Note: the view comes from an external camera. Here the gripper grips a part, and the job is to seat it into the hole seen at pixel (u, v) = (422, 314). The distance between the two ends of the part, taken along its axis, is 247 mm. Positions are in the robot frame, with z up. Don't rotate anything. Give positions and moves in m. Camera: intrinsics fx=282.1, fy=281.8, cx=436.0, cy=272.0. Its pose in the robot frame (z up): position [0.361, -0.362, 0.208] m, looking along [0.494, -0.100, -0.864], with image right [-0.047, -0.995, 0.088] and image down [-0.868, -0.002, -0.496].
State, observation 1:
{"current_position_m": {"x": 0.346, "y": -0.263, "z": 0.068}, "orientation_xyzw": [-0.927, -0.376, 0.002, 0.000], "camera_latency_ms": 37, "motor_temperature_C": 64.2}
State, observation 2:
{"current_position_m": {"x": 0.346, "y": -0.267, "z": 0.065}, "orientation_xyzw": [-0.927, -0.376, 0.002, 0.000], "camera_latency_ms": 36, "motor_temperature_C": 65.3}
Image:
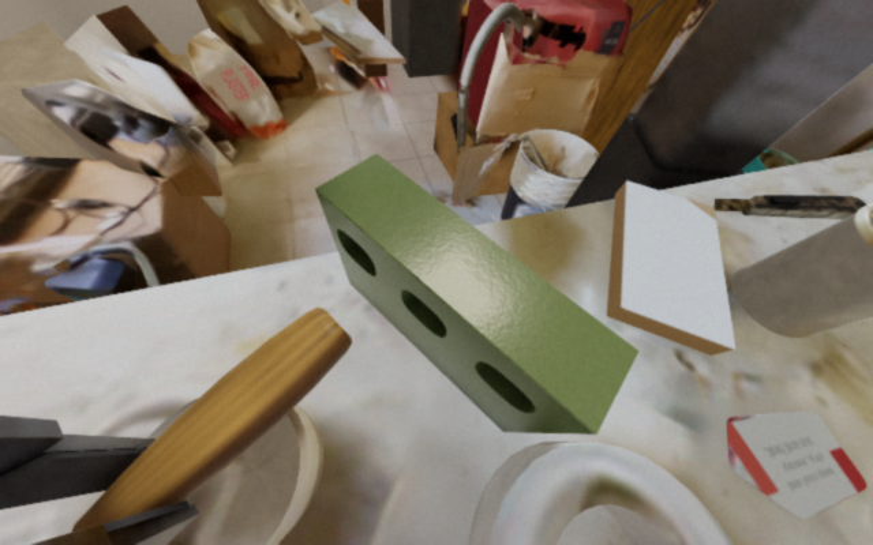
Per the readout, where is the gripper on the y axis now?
-0.267

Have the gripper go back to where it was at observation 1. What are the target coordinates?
{"x": 0.346, "y": -0.263, "z": 0.068}
